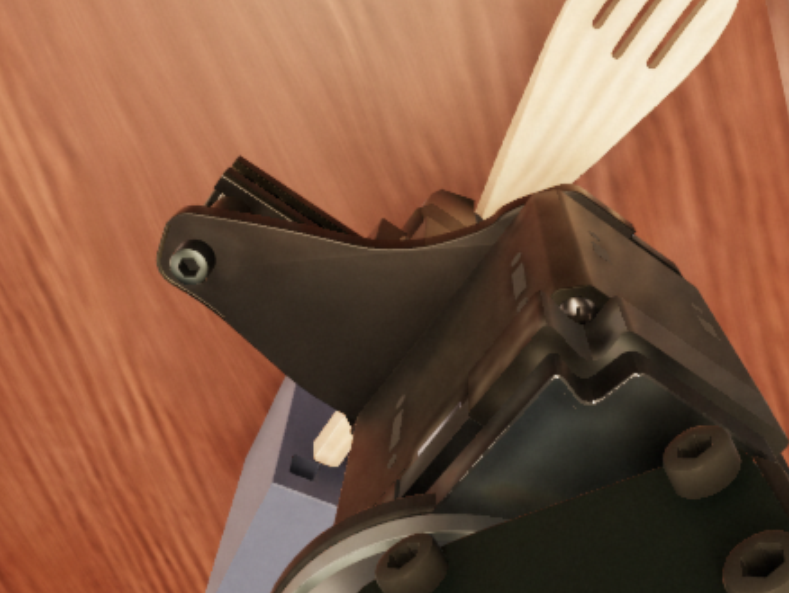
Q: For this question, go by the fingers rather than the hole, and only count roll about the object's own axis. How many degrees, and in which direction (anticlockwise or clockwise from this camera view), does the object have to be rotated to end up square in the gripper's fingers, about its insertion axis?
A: 10.7°, clockwise

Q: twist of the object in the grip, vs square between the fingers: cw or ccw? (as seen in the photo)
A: ccw

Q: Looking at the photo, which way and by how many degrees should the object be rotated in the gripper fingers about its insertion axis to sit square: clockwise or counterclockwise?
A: clockwise, 10.7°

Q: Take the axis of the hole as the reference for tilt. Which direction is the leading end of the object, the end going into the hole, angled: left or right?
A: left

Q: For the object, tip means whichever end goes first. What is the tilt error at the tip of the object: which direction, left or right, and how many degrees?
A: Left, 7.2°

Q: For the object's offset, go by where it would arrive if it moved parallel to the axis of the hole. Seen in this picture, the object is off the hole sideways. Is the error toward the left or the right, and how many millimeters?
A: Toward the right, 2.7 mm

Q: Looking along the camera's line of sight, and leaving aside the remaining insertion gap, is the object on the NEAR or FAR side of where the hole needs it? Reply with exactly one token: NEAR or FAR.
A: FAR
